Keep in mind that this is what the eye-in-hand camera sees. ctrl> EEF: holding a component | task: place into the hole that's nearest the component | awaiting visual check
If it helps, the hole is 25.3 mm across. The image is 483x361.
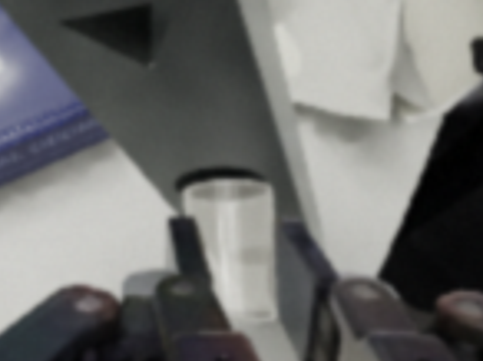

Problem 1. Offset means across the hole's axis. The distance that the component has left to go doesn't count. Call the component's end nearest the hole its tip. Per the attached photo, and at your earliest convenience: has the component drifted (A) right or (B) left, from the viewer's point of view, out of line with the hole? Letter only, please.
A
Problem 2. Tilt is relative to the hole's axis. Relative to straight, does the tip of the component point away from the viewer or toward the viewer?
toward
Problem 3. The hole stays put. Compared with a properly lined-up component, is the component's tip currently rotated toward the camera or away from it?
The tip is rotated 6° toward the camera.
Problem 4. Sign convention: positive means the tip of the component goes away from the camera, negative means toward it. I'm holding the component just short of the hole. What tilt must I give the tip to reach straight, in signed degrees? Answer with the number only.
6
